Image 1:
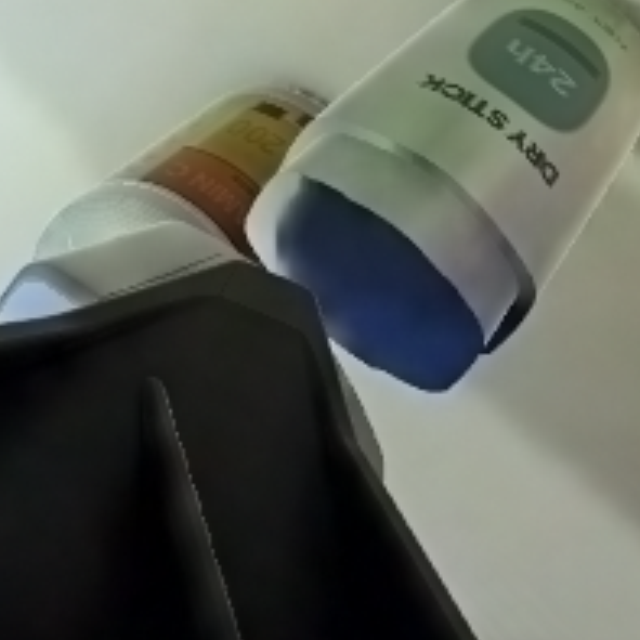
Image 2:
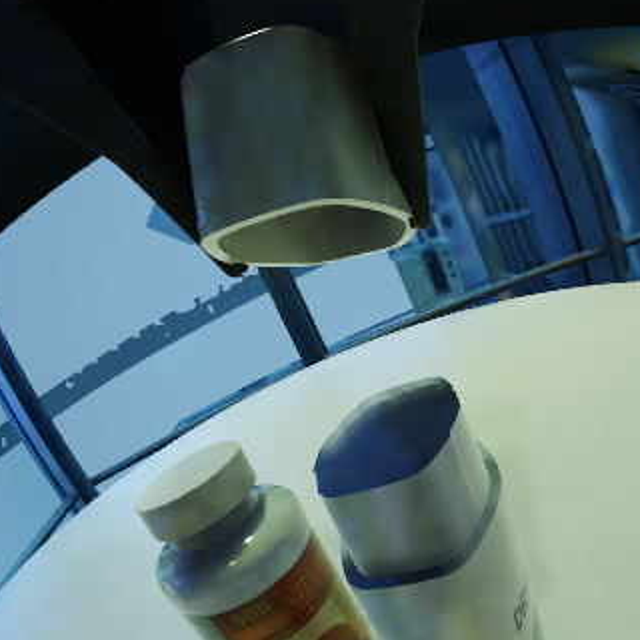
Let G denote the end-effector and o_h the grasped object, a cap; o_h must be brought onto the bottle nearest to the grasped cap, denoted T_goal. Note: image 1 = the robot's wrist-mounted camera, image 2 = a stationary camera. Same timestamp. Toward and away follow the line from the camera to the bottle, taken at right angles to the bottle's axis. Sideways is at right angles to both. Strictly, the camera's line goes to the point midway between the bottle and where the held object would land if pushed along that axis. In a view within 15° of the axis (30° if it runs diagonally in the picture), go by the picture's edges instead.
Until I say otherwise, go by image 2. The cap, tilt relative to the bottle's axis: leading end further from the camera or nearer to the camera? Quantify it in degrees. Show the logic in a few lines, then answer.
If it were straight, the cap would be seen about 93° from end-on
It's seen about 102° from end-on
Its rear end leans 102 - 93 = 9° further from the camera, so its leading end points nearer to the camera
Final answer: nearer, 9°
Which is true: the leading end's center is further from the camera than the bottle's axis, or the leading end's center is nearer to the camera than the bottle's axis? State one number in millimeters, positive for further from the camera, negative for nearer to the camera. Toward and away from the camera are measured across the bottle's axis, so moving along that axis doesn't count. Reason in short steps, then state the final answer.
Image 2: leading end at (321, 241), bottle at (388, 425)
Image 1: leading end at (238, 379), bottle at (358, 281)
Let g be the gap along the axis, d the offset away from image 2's camera, and s the offset to the right in image 2
s ≈ 1.8 mm
In image 2 it looks 30.9 mm out along the axis: 0.94 g + 0.35 d = 30.9
In image 1 it looks -3.2 mm across the axis (right is positive): -0.93 d - 0.36 s = -3.2
Solving: g = 31.9 mm, d = 2.7 mm
Final answer: 2.7
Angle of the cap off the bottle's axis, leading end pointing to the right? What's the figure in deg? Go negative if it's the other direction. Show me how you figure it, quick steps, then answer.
Leading end at (321, 241)
20 mm back along its center line: (301, 131)
If it were straight, that would be at (272, 133)
The difference has a component of 27.0 px to the right
At about 6.28 px/mm, that's 27.0 / 6.28 = 4.3 mm
Its rear end leans asin(4.3 / 20) = 12° that way, so its leading end points to the left
Final answer: -12
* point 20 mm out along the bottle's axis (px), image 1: (296, 351)
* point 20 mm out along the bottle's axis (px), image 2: (341, 315)
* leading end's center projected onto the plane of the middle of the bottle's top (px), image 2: (395, 416)
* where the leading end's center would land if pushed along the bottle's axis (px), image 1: (345, 264)
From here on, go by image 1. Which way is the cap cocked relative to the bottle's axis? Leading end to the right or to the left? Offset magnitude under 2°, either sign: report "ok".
right
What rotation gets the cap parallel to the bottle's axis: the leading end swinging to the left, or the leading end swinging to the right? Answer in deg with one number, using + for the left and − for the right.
13
